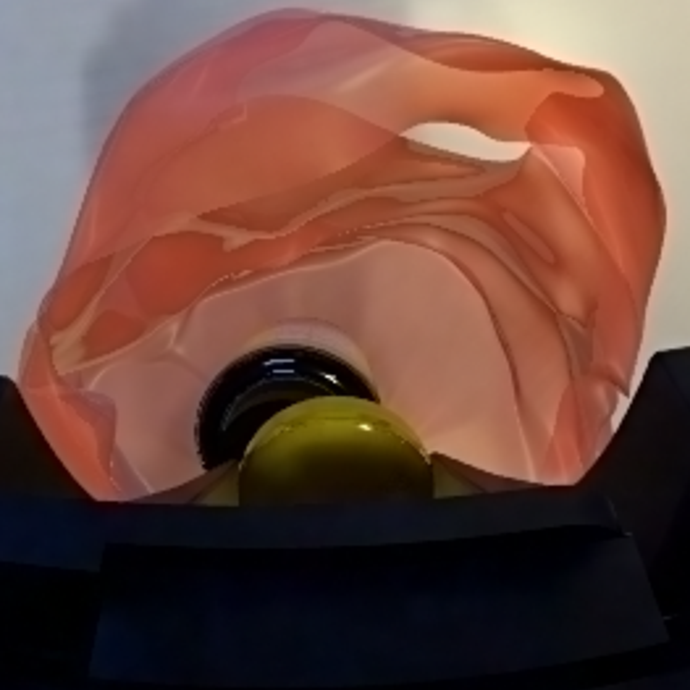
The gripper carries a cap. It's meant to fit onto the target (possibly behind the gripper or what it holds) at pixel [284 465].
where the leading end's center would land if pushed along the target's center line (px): (335, 465)
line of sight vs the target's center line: 17 degrees
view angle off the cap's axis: 26 degrees
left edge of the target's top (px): (214, 456)
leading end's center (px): (335, 482)
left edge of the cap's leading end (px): (240, 473)
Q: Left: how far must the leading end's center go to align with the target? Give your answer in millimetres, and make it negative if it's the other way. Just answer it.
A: 11.4
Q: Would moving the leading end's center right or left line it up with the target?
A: left
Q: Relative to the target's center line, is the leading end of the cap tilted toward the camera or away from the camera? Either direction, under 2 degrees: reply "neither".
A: toward
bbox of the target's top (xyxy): [214, 399, 355, 528]
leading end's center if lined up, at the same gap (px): (280, 482)
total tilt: 8 degrees
